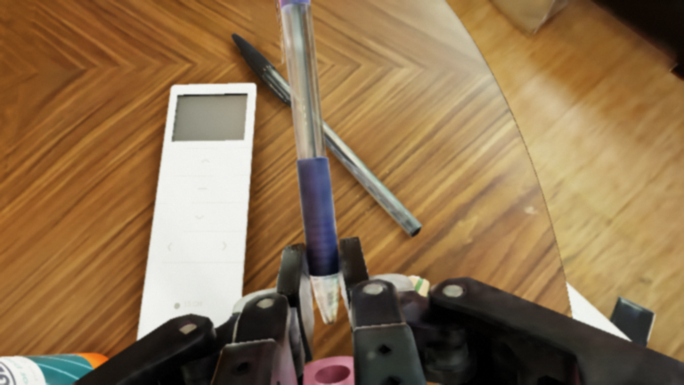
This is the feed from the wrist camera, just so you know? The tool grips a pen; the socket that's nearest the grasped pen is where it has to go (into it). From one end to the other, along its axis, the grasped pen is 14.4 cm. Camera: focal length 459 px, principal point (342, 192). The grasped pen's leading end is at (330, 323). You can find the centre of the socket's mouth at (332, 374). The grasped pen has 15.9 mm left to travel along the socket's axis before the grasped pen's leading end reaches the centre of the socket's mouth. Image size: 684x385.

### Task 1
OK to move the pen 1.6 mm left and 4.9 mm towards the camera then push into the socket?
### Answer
Not yet. Tilt the pen's rear end 5° away from the camera, pivoting on its leading end. Then make that move, and slide it straight in.
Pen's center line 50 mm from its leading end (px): (314, 181)
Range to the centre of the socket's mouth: 16.7 cm
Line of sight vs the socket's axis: 64°
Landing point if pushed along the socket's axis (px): (336, 366)
